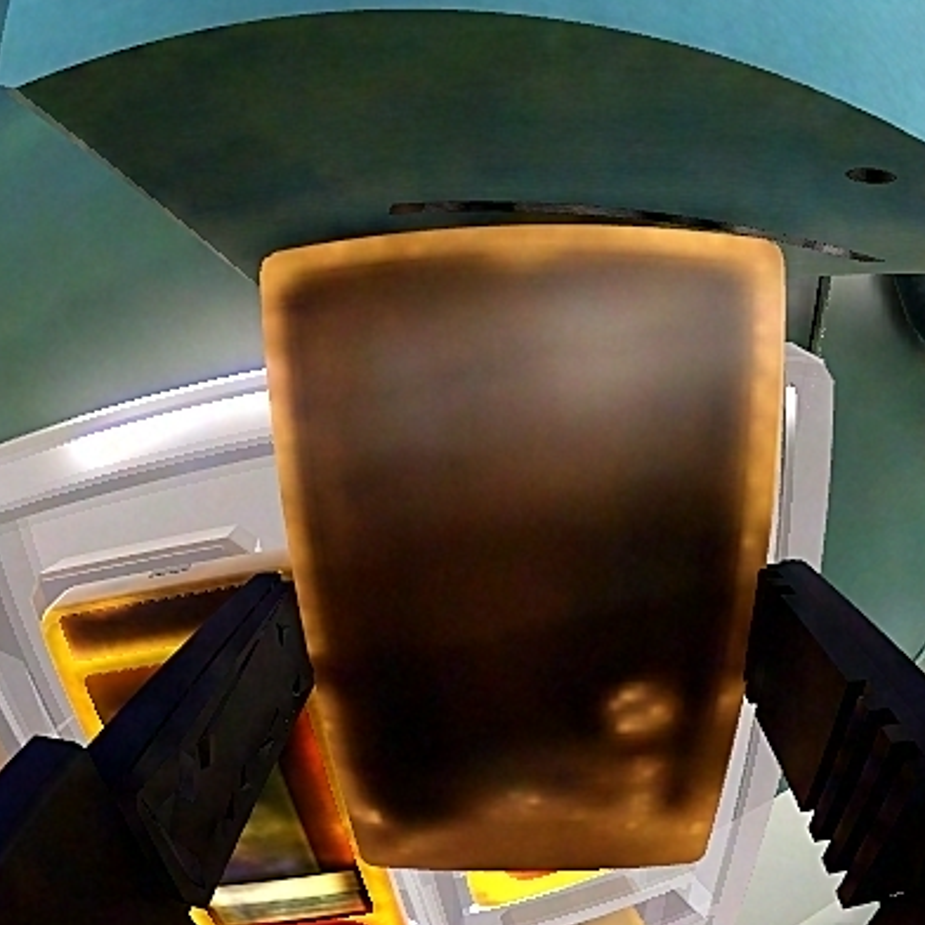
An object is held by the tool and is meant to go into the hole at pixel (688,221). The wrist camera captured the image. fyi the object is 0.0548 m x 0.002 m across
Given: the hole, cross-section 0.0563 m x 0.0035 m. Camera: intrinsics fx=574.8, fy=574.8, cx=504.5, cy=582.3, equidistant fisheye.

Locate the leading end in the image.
(520, 227)
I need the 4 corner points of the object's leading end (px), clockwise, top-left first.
(261, 254), (781, 241), (774, 244), (268, 257)
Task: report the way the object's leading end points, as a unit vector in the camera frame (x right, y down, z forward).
[-0.03, -0.92, -0.39]
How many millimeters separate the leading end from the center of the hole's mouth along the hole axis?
2 mm
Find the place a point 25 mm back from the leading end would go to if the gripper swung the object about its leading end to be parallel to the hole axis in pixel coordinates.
(532, 464)
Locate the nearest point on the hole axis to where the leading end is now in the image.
(689, 235)
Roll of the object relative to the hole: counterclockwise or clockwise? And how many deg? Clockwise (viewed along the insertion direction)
17° counterclockwise
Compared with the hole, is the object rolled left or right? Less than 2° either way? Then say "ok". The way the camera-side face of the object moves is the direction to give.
left
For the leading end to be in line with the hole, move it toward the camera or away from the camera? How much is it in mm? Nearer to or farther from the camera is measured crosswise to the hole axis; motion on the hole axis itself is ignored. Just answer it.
6 mm away
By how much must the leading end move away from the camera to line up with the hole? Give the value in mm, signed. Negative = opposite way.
6
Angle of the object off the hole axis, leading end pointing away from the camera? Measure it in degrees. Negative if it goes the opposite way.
1
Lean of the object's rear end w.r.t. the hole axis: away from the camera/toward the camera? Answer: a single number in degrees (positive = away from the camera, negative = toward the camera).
-1
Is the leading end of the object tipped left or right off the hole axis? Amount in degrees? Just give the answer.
1° right
